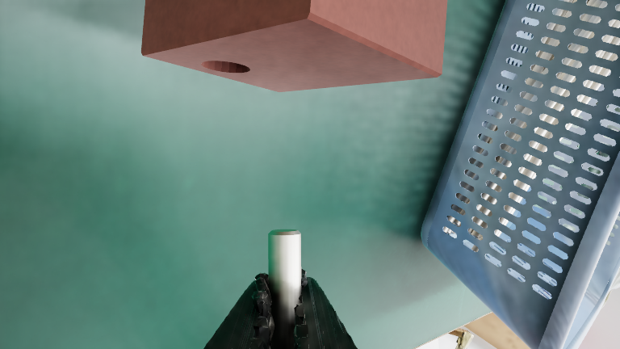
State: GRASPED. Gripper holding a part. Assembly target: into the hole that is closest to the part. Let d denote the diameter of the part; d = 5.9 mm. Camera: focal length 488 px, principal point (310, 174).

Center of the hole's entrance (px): (225, 67)
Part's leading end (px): (284, 230)
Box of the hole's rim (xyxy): [201, 60, 250, 72]
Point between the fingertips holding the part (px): (285, 298)
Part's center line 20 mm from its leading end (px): (285, 340)
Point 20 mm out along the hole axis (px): (217, 176)
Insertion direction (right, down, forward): [0.08, -1.00, 0.02]
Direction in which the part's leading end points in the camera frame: [-0.01, -1.00, 0.02]
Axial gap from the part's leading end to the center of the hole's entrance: 28.9 mm
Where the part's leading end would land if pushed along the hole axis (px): (296, 73)
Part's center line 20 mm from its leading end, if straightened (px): (275, 339)
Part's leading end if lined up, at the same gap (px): (213, 225)
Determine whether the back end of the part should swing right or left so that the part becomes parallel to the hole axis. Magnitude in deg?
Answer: Left, 5°
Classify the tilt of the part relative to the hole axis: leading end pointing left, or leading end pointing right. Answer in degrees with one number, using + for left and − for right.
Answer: 5
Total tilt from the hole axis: 5°
